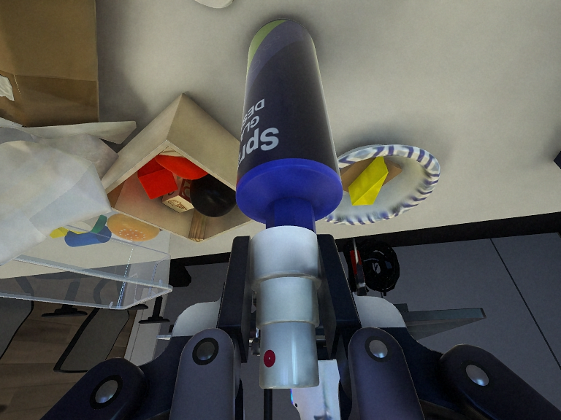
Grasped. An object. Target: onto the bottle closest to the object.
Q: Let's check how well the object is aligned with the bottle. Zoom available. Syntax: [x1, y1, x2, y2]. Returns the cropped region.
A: [150, 130, 440, 420]
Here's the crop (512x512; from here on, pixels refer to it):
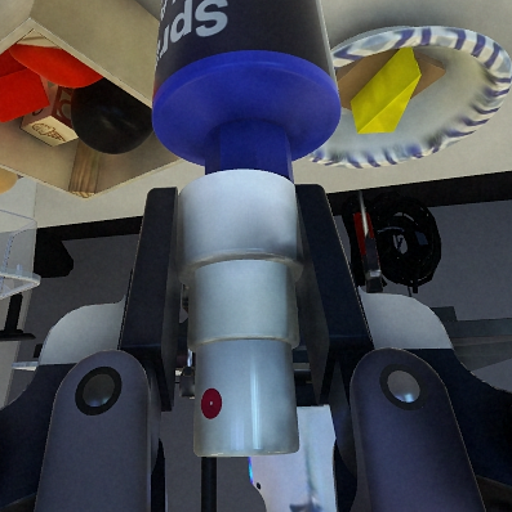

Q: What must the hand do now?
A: Swing the object's tail end 2.1° away from the camera, pivoting on its leading end. Shift the object 3.0 mm right and 6.1 mm away from the camera. Then slide it straight on.
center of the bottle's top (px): (250, 190)
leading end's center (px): (238, 198)
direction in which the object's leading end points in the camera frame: [-0.03, -0.82, 0.57]
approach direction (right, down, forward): [-0.02, -0.84, 0.54]
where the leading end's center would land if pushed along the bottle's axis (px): (237, 179)
